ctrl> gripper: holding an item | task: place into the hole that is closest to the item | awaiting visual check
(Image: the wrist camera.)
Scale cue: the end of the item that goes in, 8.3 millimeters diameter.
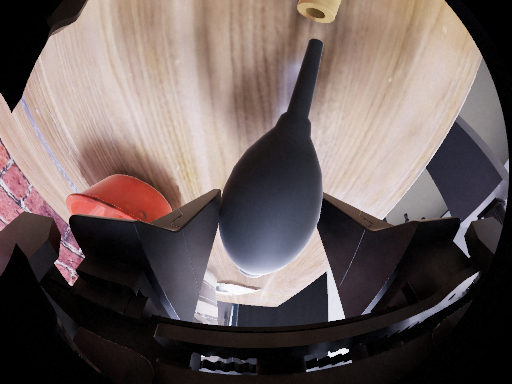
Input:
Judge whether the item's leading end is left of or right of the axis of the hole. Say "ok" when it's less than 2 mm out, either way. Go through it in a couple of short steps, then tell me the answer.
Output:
Leading end at (316, 40), hole at (315, 13)
Gap along the axis ≈ 16.5 mm
Pushed straight in, it lands at (327, 13)
Its miss has a component of 10.9 px right
Scale that way ≈ 2.22 px/mm
Offset = 10.9 / 2.22 = 4.9 mm
=> Right
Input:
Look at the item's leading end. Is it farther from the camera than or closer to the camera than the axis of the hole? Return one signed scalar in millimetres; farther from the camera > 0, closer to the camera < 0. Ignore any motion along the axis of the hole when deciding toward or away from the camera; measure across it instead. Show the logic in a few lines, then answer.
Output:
Leading end at (316, 40), hole at (315, 13)
Gap along the axis ≈ 16.5 mm
Pushed straight in, it lands at (327, 13)
Its miss has a component of 3.9 px closer to the camera
Scale that way ≈ 0.94 px/mm
Offset = 3.9 / 0.94 = 4.1 mm
=> -4.1
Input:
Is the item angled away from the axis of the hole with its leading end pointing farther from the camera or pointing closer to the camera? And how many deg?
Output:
2 degrees closer
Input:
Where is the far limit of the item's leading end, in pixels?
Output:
(315, 42)
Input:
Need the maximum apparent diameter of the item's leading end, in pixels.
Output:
15
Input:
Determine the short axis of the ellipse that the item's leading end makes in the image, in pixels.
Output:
5
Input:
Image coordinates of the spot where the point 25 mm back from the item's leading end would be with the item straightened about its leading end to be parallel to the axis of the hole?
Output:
(298, 89)
